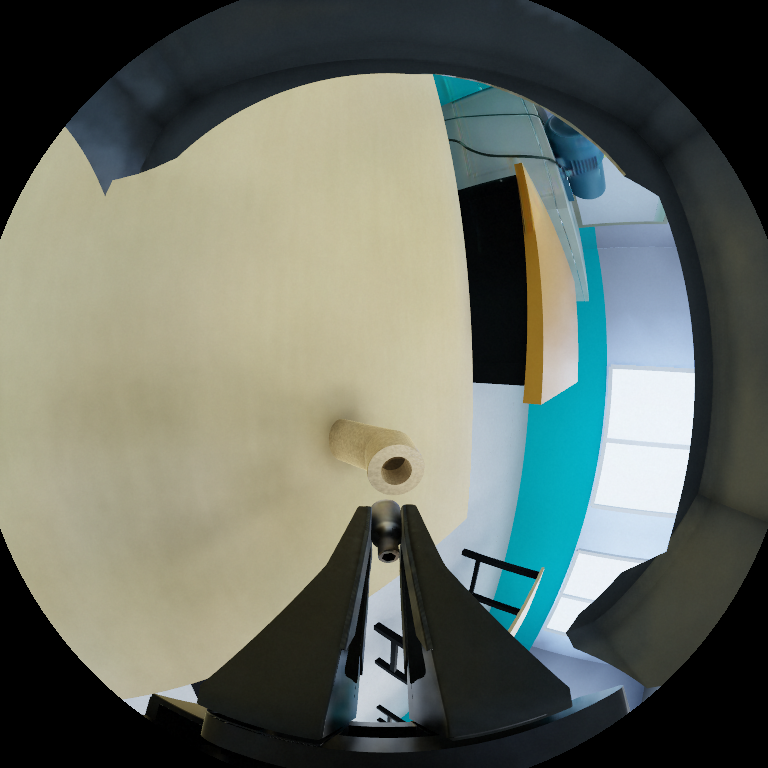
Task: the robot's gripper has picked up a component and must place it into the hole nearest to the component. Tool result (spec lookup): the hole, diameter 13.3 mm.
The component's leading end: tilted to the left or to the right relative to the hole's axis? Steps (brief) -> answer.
Leading end at (384, 510)
20 mm back along its center line: (388, 549)
If it were straight, that would be at (392, 544)
The difference has a component of 5.8 px to the left
At about 3.1 px/mm, that's 5.8 / 3.1 = 1.9 mm
Its back end leans asin(1.9 / 20) = 5° that way, so its leading end points to the right
Answer: Right

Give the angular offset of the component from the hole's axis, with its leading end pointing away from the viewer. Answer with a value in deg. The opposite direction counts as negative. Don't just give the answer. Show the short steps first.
If it were straight, the component would be seen about 36° from end-on
It's seen about 42° from end-on
Its back end leans 42 - 36 = 6° away from the viewer, so its leading end points toward the viewer
Answer: -6

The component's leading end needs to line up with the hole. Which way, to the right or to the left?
Right

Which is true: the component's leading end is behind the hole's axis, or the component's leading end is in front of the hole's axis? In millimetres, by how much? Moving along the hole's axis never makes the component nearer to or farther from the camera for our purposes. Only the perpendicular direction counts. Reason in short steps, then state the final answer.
Leading end at (384, 510), hole at (396, 471)
Gap along the axis ≈ 14.2 mm
Pushed straight in, it lands at (380, 491)
Its miss has a component of 15.3 px away from the viewer
Scale that way ≈ 2.02 px/mm
Offset = 15.3 / 2.02 = 7.6 mm
Answer: Behind, 7.6 mm
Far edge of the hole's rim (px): (400, 484)
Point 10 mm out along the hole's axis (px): (400, 482)
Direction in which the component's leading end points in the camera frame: [-0.05, -0.28, 0.96]
